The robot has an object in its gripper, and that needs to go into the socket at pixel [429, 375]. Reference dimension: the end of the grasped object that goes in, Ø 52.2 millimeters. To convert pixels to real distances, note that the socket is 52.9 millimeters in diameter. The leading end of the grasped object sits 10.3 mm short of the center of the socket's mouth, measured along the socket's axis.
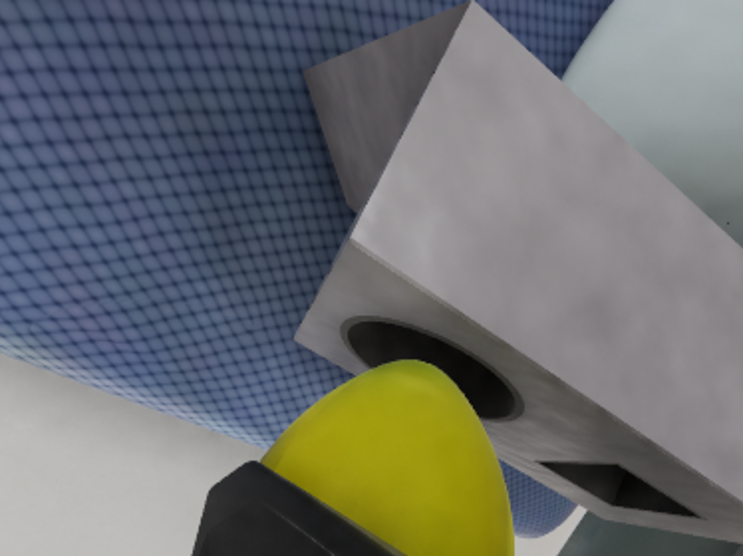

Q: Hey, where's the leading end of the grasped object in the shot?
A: [421, 367]

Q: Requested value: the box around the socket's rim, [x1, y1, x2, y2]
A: [347, 321, 515, 418]

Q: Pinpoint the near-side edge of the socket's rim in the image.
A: [446, 342]

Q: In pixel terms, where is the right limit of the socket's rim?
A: [510, 414]

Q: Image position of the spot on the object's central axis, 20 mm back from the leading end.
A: [397, 450]

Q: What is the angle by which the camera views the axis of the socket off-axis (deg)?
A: 72

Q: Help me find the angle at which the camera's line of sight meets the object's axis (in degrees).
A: 62

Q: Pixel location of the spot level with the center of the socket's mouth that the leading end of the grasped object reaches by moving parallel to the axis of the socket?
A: [440, 327]

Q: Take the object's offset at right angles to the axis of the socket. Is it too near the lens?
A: Yes

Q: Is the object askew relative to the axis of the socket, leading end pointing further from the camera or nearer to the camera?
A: further

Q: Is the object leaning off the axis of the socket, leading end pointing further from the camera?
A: yes

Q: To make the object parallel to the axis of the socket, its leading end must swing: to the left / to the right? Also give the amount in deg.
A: 9 degrees right
